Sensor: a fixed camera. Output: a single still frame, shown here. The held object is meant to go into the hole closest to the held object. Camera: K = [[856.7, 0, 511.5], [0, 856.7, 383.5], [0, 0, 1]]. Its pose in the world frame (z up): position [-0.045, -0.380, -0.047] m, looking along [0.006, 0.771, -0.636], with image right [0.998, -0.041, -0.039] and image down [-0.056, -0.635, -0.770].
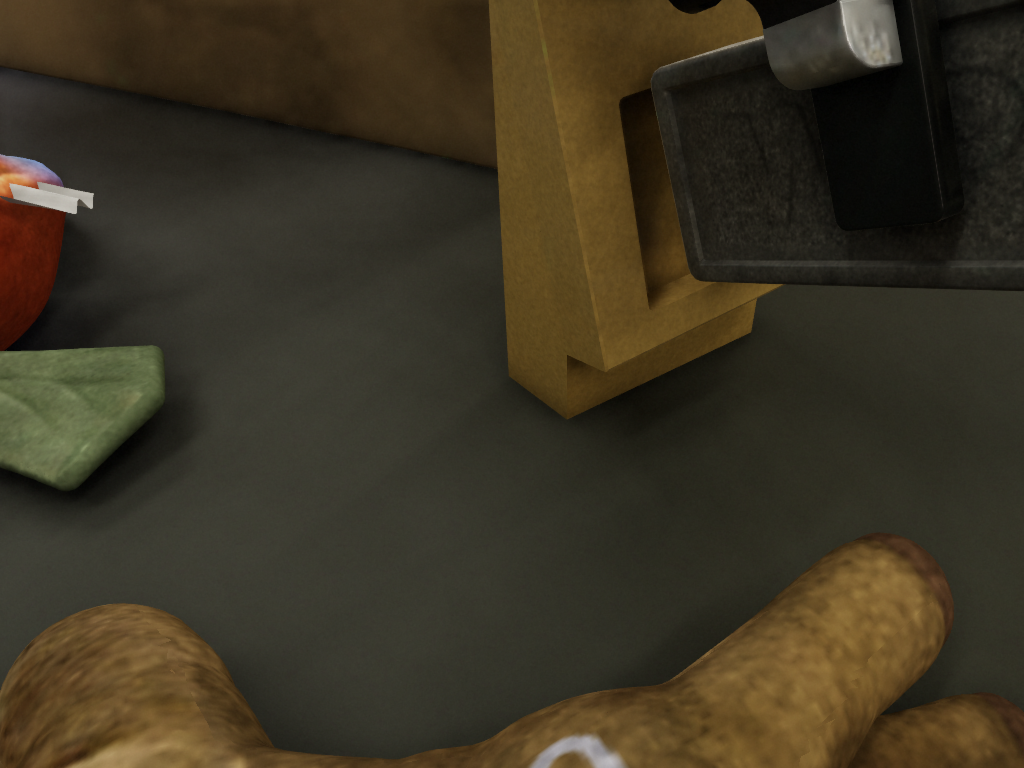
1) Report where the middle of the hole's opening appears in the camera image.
(685, 191)

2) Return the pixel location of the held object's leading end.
(709, 164)

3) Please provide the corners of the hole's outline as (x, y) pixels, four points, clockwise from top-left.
(614, 100), (722, 63), (745, 268), (650, 313)

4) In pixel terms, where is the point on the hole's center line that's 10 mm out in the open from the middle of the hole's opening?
(712, 195)

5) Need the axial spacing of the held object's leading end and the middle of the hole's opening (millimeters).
8

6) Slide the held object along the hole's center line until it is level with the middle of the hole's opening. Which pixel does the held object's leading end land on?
(686, 162)

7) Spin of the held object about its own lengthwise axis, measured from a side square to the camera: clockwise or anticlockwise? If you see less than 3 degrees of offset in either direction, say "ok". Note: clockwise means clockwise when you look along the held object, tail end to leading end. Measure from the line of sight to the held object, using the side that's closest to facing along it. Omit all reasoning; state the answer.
anticlockwise

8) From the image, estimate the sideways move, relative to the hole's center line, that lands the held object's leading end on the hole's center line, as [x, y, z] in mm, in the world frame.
[-0.1, -2.4, -6.8]

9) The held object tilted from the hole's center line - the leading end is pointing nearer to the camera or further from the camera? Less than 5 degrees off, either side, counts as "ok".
ok

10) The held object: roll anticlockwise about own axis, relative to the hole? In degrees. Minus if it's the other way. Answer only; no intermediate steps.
-0.9

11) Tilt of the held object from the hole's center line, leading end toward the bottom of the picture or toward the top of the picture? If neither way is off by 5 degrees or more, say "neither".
down

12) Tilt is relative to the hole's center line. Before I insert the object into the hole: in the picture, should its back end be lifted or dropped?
Dropped

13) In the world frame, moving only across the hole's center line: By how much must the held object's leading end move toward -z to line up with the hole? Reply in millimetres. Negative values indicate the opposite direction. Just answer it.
7

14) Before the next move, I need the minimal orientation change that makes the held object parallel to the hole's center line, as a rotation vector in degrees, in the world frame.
[7, 3, -4]

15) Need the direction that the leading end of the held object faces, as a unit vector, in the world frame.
[-0.51, 0.75, -0.42]

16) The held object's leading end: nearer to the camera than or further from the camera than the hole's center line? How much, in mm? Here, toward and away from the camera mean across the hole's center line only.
1 mm nearer

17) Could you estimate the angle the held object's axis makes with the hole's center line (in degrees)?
9.0
